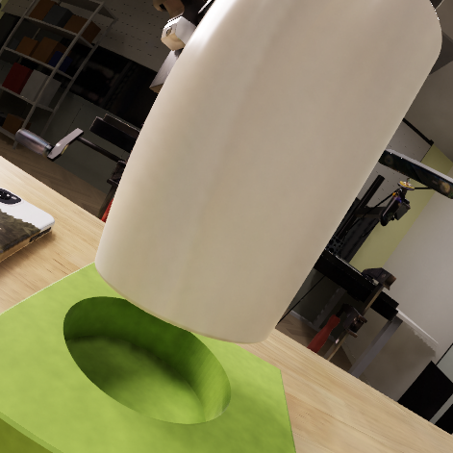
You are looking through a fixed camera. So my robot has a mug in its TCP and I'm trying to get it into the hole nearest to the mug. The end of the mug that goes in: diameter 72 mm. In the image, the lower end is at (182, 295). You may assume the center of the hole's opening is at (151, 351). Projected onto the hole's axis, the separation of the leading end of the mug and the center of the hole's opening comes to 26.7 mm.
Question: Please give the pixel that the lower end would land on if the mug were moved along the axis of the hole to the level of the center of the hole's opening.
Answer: (151, 351)

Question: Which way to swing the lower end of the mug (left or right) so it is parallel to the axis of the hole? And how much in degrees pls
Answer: 7 degrees left

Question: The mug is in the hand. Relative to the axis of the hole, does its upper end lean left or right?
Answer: left

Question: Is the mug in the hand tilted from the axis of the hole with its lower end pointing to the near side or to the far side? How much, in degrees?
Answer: 5 degrees to the near side

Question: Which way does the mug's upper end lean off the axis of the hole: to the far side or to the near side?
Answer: far side

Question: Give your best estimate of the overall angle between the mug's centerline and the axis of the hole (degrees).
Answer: 8
